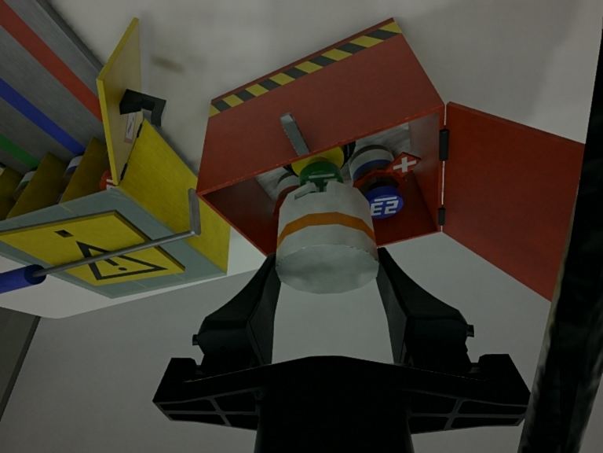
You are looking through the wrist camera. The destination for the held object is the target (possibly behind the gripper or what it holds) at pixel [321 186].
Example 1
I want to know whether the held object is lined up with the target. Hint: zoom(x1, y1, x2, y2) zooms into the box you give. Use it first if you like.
zoom(260, 120, 410, 270)
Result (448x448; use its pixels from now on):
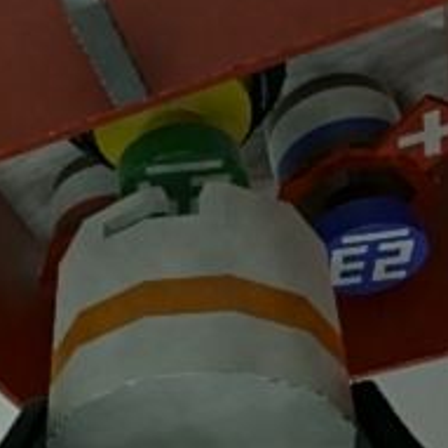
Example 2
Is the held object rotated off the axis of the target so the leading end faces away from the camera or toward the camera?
away
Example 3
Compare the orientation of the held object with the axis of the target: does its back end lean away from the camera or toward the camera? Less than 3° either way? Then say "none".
toward
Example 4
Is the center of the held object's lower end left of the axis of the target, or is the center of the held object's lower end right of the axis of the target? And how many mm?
0.8 mm left
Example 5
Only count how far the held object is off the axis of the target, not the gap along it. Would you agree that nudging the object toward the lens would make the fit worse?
No
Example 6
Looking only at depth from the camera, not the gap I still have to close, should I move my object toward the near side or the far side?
Toward the near side.
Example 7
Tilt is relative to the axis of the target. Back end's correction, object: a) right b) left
a
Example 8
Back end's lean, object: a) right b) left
b
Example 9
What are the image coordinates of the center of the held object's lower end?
(192, 277)
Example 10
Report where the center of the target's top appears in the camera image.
(184, 199)
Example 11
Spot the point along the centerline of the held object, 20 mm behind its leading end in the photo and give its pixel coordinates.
(195, 345)
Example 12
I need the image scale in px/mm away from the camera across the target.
2.7
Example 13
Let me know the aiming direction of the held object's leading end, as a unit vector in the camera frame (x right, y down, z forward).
[0.01, -0.80, 0.61]
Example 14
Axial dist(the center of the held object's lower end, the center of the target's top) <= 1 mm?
no
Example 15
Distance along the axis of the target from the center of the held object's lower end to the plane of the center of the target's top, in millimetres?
20.5 mm
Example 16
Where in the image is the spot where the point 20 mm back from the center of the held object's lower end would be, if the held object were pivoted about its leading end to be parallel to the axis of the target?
(202, 347)
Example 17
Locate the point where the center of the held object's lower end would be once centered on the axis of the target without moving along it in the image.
(193, 264)
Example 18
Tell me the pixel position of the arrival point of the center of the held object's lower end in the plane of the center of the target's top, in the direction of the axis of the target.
(182, 212)
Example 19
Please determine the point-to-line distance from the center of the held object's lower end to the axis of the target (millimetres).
5.1
